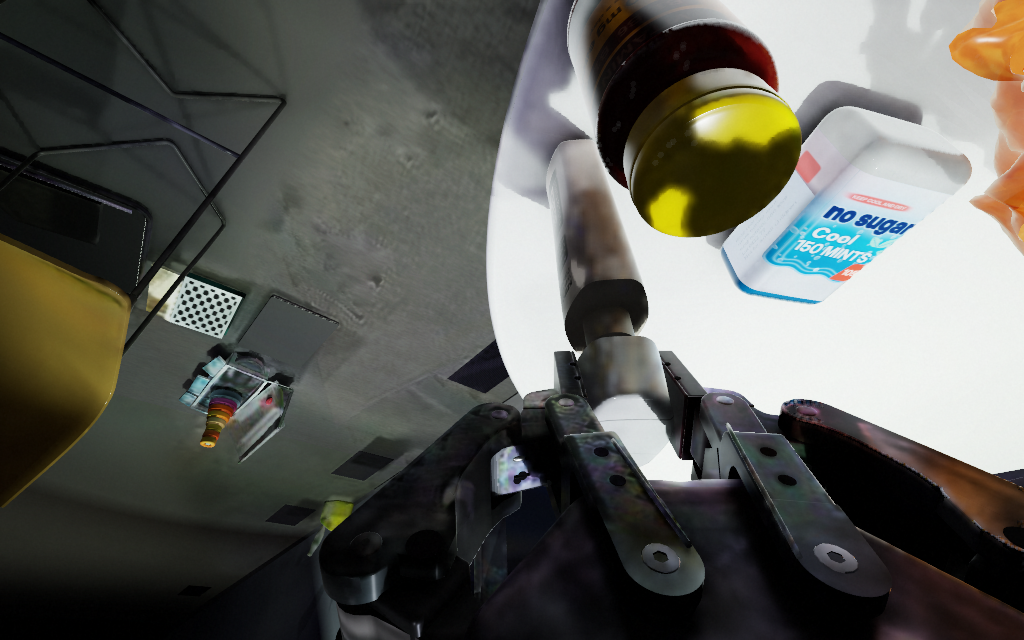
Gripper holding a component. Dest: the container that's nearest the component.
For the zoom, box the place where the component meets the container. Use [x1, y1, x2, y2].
[560, 310, 720, 470]
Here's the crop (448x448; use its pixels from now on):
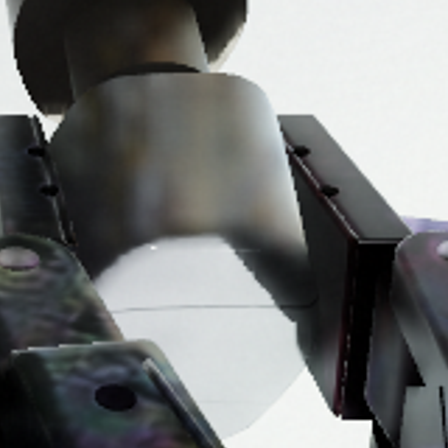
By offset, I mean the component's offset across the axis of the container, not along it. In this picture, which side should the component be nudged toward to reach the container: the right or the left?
It should be nudged toward the right.
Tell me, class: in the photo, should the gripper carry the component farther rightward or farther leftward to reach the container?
It should carry it farther rightward.
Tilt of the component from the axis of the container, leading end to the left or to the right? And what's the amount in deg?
1° right
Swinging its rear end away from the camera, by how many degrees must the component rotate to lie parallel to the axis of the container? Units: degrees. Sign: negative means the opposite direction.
5
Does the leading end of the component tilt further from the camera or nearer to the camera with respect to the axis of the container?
further
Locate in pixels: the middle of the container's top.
(147, 105)
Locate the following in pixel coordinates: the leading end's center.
(154, 193)
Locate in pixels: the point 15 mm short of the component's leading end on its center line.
(174, 296)
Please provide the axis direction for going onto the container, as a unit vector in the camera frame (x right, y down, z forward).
[-0.04, -0.77, 0.64]
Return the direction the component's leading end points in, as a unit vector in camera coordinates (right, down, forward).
[0.00, -0.71, 0.70]
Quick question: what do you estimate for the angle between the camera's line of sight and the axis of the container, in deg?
56
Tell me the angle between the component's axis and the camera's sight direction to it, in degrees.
54
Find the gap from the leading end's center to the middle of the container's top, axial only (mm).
12.0
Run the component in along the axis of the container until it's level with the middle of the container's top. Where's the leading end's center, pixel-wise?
(137, 115)
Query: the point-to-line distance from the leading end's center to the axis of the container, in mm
2.6
